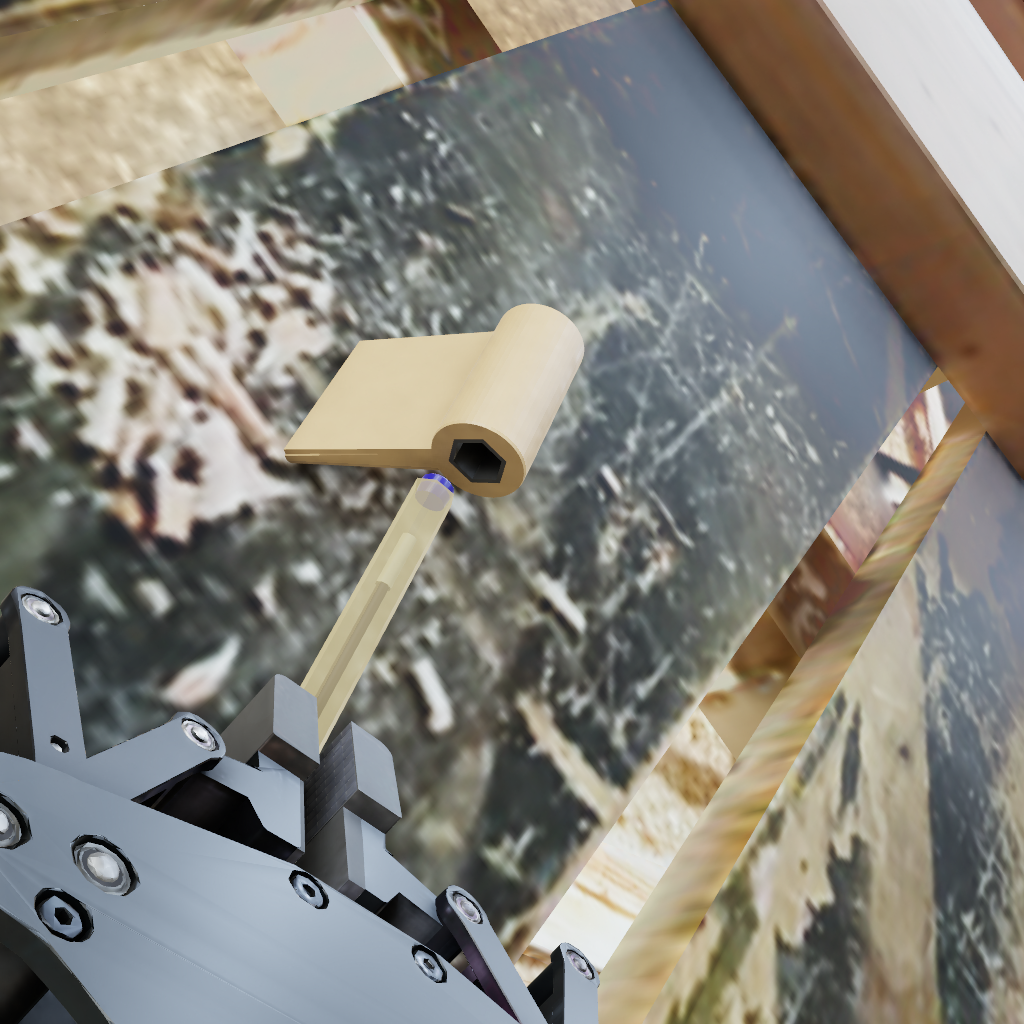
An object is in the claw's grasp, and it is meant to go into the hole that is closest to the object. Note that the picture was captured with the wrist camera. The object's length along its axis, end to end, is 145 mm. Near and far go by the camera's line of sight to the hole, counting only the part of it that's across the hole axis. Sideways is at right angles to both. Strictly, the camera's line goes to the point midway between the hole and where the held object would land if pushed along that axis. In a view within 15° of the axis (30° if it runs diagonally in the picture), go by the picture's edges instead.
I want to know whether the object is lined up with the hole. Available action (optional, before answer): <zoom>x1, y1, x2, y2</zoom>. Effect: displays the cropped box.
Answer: <zoom>290, 350, 560, 620</zoom>
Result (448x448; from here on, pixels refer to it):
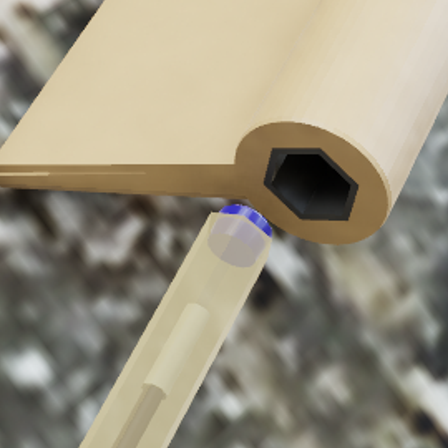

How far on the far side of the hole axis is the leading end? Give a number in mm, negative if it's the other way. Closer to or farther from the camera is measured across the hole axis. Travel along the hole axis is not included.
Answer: 1.9

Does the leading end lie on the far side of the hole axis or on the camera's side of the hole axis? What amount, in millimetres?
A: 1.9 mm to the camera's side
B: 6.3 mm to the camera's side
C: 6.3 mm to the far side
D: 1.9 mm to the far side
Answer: D

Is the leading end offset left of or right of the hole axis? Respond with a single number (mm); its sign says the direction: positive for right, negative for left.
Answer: -3.9

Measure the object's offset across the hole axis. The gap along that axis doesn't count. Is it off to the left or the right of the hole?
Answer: left

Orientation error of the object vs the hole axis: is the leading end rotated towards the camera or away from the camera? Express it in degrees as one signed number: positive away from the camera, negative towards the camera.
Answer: -8
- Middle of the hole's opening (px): (310, 184)
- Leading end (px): (247, 221)
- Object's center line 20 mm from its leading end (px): (163, 375)
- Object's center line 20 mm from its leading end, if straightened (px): (169, 361)
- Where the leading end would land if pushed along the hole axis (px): (271, 177)
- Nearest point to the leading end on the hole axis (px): (287, 229)
